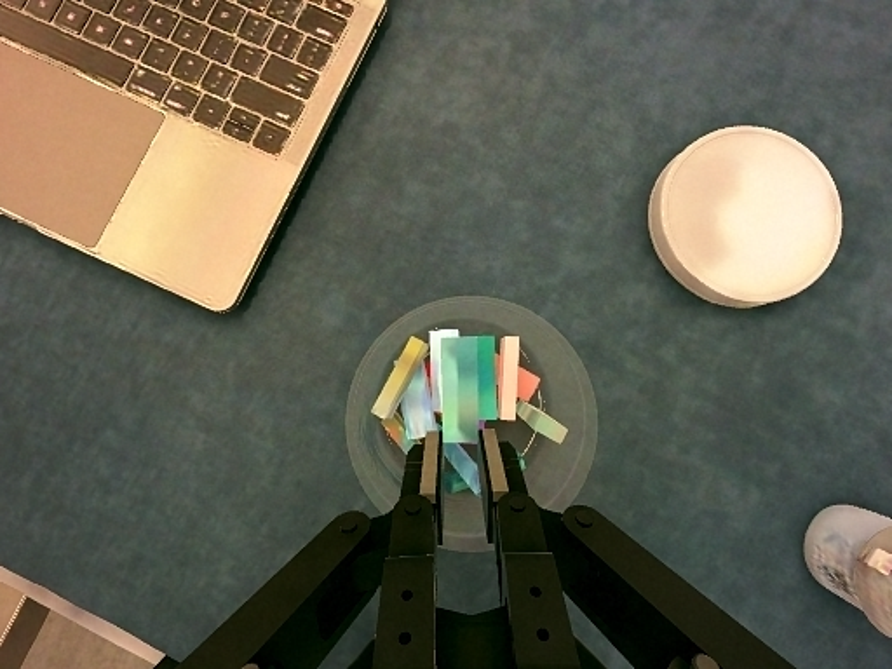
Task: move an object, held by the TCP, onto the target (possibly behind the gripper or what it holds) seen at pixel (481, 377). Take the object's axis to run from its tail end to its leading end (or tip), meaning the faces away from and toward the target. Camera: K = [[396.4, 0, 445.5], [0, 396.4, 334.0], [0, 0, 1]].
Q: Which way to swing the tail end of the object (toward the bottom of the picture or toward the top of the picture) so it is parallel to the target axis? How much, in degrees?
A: Can't tell exactly from this view: probably between 22 degrees up and 6 degrees down. I'd look again from closer, or from another side.
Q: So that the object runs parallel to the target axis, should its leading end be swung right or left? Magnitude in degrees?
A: Hard to tell from this view: probably between 2 degrees left and 26 degrees right. A closer look or another angle would help.
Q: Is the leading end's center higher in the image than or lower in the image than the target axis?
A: lower
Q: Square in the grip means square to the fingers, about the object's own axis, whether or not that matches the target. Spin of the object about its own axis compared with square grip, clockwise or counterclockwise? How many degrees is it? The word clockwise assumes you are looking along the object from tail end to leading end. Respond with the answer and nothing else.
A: clockwise, 1 degree
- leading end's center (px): x=459, y=387
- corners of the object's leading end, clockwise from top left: x=441, y=337, x=475, y=337, x=477, y=438, x=442, y=438
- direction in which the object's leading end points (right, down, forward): [-0.03, 0.03, 1.00]
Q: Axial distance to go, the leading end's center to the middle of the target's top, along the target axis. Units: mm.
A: Can't tell exactly from nearly end-on: about 25 to 46 mm. A side view would settle it.
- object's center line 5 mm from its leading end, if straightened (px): x=459, y=388
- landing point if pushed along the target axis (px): x=456, y=384
